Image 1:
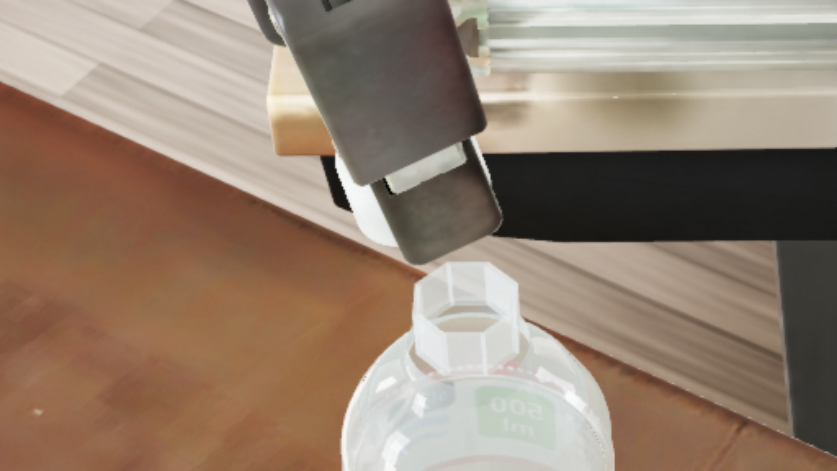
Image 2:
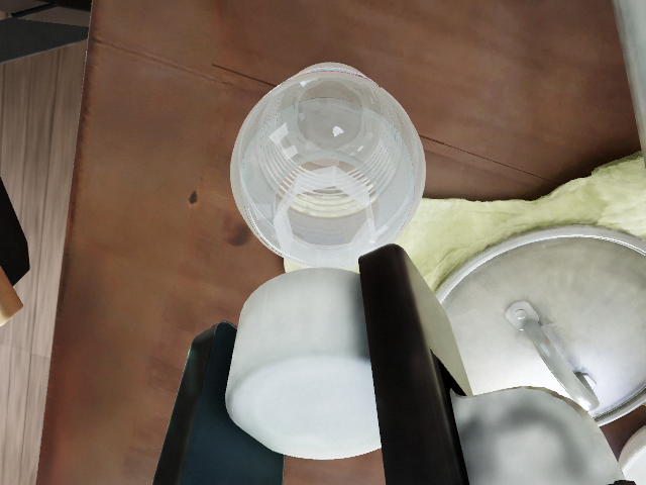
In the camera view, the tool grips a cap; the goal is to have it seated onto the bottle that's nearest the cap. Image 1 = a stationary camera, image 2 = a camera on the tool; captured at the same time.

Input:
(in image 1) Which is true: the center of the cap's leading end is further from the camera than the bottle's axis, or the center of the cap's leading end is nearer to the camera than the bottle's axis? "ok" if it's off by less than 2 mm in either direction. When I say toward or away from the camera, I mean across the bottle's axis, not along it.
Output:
further
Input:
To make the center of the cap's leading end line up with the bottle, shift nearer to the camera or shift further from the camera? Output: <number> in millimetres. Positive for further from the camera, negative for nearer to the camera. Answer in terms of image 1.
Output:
-2.7
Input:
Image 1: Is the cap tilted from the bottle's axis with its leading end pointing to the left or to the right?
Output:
right
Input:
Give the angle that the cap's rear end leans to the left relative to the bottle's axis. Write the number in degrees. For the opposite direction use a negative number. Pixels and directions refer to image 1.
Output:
13
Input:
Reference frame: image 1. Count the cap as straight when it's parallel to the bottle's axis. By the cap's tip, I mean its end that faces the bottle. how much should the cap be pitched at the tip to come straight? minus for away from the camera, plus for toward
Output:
-4°
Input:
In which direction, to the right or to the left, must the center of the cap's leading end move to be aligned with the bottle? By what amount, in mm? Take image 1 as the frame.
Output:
7.3 mm right
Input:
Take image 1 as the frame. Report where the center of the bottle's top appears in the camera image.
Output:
(465, 299)
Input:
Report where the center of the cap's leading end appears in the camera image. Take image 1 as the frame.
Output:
(423, 198)
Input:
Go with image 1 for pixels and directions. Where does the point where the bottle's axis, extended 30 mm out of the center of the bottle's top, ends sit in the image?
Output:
(458, 200)
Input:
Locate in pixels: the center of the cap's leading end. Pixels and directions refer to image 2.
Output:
(322, 329)
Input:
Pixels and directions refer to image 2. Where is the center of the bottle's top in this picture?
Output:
(325, 229)
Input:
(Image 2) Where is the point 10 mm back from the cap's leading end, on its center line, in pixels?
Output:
(321, 376)
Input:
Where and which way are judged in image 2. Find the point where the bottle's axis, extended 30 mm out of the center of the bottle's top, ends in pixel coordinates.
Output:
(323, 295)
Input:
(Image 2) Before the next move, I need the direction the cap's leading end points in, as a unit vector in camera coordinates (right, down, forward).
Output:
[0.01, -0.60, 0.80]
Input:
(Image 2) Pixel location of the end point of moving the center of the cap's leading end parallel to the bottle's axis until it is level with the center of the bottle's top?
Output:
(325, 259)
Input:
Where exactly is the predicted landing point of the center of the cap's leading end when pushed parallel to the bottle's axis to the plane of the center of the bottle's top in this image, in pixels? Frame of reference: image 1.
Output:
(432, 293)
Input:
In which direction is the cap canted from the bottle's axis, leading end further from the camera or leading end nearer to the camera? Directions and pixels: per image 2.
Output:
nearer
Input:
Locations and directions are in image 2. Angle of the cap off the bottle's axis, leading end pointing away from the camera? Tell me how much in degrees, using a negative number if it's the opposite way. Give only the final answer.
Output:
-13
